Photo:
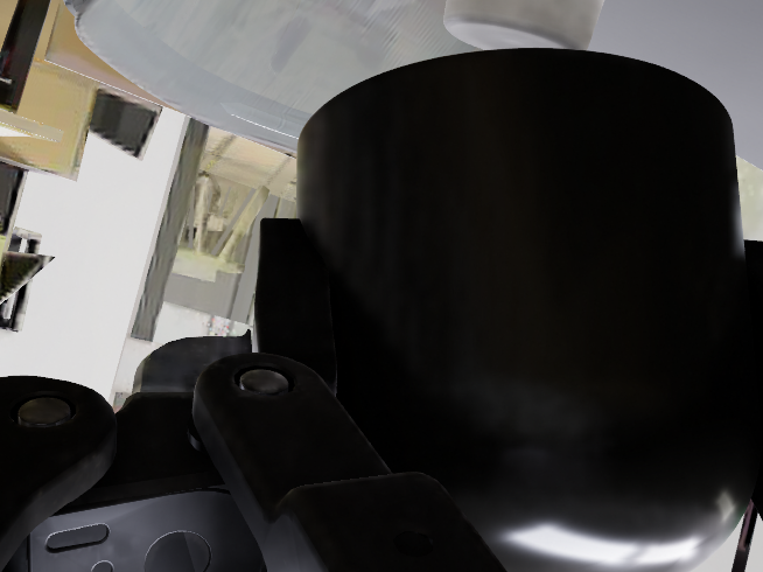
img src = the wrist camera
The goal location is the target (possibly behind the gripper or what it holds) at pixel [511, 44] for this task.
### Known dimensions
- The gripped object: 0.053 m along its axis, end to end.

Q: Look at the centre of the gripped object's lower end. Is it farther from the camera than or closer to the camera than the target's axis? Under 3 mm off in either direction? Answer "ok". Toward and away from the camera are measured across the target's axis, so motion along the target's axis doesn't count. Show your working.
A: Leading end at [510, 152], target at [511, 44]
Gap along the axis ≈ 12.5 mm
Pushed straight on, it lands at [535, 53]
Its miss has a component of 4.0 px farther from the camera
Scale that way ≈ 1.77 px/mm
Offset = 4.0 / 1.77 = 2.3 mm
Final answer: ok
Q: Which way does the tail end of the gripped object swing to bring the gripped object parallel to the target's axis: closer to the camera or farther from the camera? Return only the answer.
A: farther
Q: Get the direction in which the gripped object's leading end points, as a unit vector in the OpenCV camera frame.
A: [0.03, -0.92, 0.38]
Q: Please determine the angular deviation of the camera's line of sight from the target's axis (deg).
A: 78°
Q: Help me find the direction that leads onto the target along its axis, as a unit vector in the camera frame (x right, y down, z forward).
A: [0.26, -0.96, 0.06]
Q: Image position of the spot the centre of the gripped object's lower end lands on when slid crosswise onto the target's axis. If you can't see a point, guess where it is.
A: [486, 143]
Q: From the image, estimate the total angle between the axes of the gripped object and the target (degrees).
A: 23°
